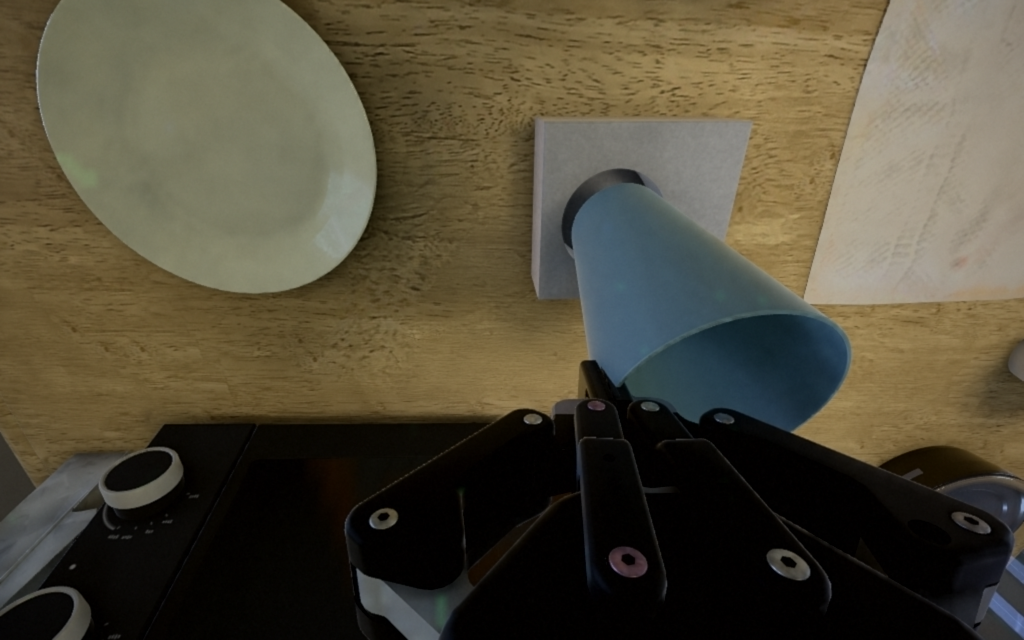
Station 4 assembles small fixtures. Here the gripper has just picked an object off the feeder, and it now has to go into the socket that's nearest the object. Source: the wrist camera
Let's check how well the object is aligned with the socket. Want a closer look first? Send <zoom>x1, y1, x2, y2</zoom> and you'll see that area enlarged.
<zoom>470, 80, 870, 480</zoom>
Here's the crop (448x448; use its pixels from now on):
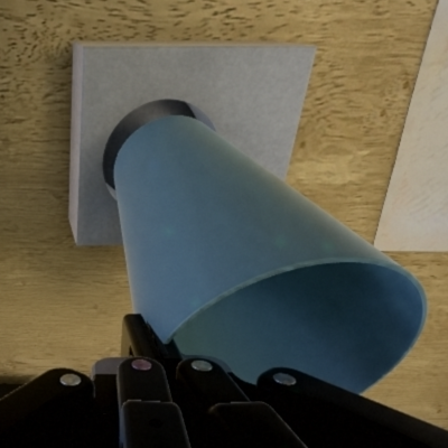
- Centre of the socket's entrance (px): (160, 160)
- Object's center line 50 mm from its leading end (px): (198, 221)
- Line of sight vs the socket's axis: 23°
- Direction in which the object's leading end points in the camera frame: [-0.12, -0.66, 0.74]
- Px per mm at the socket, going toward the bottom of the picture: 1.9
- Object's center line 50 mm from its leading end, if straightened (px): (197, 196)
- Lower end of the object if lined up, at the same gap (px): (164, 163)
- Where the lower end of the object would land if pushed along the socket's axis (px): (161, 160)
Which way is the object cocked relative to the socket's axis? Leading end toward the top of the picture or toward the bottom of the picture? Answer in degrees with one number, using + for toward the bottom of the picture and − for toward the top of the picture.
-14
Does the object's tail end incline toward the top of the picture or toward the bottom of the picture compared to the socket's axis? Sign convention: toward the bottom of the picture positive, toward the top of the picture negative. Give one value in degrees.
+14
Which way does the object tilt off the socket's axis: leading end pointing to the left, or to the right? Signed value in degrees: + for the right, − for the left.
-3
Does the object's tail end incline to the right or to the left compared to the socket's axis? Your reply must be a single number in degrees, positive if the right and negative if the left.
+3
